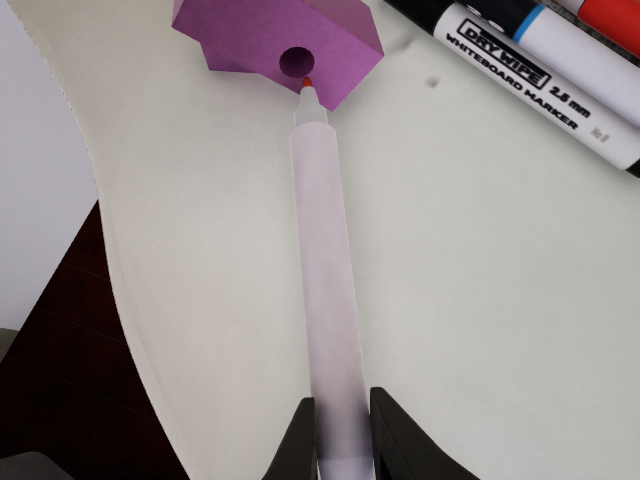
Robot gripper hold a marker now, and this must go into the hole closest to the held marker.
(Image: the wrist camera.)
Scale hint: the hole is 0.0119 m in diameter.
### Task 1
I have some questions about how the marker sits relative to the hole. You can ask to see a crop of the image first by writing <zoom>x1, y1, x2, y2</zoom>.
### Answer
<zoom>210, 30, 400, 220</zoom>
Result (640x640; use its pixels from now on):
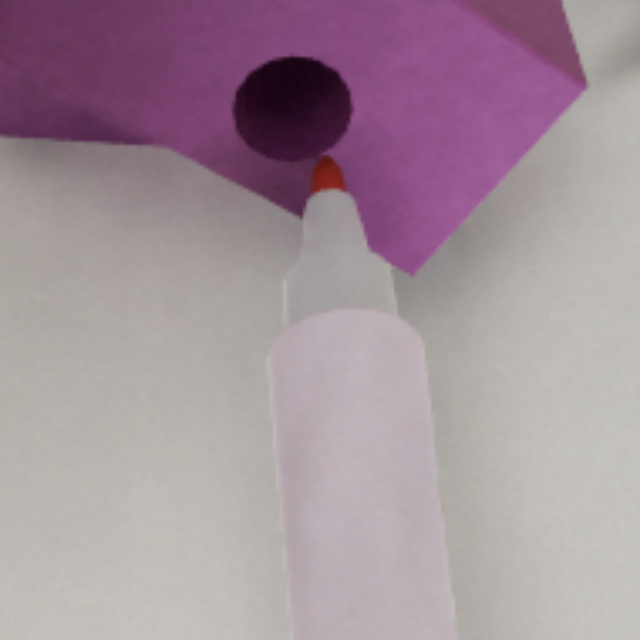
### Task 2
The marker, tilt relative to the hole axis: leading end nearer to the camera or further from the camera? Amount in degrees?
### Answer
Nearer, 11 deg
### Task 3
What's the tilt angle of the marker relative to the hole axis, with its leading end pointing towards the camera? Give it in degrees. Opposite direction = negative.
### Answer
11
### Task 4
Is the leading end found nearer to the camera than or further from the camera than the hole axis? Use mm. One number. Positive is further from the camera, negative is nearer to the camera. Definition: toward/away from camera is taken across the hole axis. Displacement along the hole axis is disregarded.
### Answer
4.1
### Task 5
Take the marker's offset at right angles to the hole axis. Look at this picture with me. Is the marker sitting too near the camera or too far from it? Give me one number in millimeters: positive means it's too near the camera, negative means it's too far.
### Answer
-4.1 mm
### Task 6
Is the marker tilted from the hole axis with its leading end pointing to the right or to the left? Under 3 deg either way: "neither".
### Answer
neither
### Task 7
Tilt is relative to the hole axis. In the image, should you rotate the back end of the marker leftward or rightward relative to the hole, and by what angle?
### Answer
Rightward, 2°
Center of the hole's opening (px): [292, 110]
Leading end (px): [325, 158]
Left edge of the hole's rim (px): [233, 120]
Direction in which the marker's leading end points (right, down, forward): [-0.09, -0.93, 0.34]
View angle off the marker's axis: 49 deg
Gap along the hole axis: 2.6 mm
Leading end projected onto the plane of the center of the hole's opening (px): [322, 141]
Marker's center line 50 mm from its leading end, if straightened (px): [385, 545]
